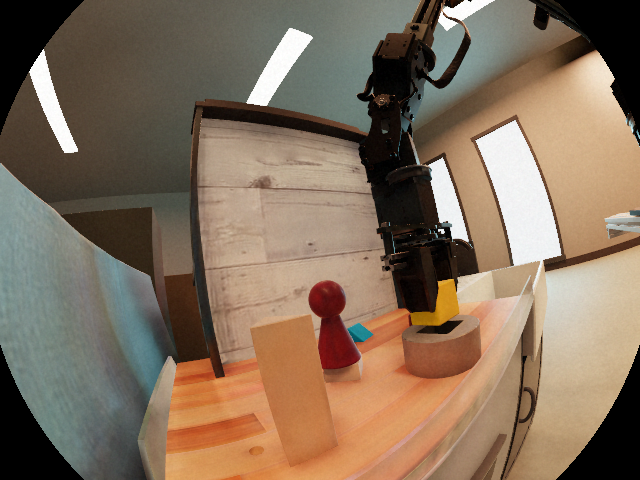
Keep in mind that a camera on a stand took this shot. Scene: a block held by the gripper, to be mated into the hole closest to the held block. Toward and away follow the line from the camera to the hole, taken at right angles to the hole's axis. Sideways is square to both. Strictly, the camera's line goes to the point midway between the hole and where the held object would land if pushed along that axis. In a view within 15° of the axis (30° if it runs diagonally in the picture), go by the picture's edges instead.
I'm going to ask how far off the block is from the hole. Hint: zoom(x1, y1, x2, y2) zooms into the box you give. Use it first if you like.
zoom(390, 270, 490, 370)
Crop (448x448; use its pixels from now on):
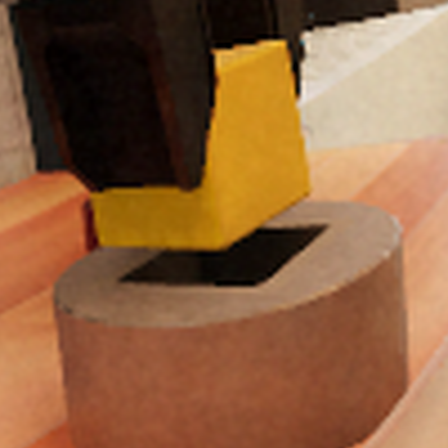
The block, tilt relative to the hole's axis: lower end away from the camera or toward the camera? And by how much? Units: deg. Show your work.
If it were straight, the block would be seen about 75° from end-on
It's seen about 75° from end-on
Its back end leans 75 - 75 = 0°
So: 0°
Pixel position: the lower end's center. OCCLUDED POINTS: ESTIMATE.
(207, 222)
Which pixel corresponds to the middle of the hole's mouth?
(225, 255)
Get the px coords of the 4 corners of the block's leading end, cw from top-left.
(96, 248), (193, 198), (315, 193), (224, 251)
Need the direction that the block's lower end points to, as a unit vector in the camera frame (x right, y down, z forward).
[0.20, 0.96, -0.18]
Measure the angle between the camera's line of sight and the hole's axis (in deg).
73°
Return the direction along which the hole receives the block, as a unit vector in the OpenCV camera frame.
[0.18, 0.97, -0.16]
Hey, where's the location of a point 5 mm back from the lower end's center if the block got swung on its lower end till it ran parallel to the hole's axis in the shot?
(204, 196)
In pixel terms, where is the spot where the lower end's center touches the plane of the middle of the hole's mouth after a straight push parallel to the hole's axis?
(211, 255)
